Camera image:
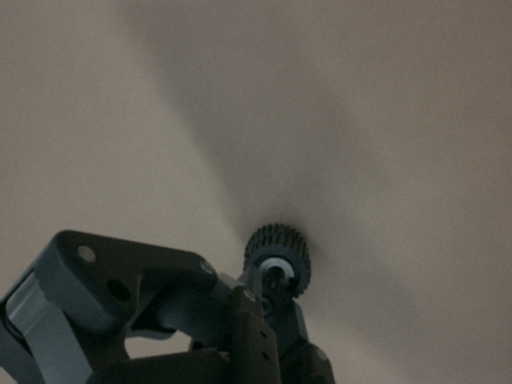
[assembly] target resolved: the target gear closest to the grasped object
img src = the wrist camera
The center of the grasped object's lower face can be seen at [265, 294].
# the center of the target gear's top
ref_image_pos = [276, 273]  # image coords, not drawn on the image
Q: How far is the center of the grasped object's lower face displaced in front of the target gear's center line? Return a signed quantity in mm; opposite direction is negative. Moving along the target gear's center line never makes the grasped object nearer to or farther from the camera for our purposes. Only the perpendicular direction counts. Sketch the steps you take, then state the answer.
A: Leading end at [265, 294], target gear at [276, 273]
Gap along the axis ≈ 2.8 mm
Pushed straight on, it lands at [266, 291]
Its miss has a component of 19.5 px away from the viewer
Scale that way ≈ 1.83 px/mm
Offset = 19.5 / 1.83 = 10.7 mm
So: -10.7
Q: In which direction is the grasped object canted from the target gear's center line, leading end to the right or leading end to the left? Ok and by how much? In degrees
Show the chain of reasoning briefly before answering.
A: Leading end at [265, 294]
10 mm back along its center line: [262, 306]
If it were straight, that would be at [262, 306]
The difference has a component of 0.2 px to the left
At about 2.23 px/mm, that's 0.2 / 2.23 = 0.1 mm
Its back end leans asin(0.1 / 10) = 1° that way, so its leading end points to the right
So: right, 1°
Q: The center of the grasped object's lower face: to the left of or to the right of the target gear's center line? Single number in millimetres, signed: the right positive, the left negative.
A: -2.3
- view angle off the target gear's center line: 30°
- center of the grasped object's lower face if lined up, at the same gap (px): [275, 276]
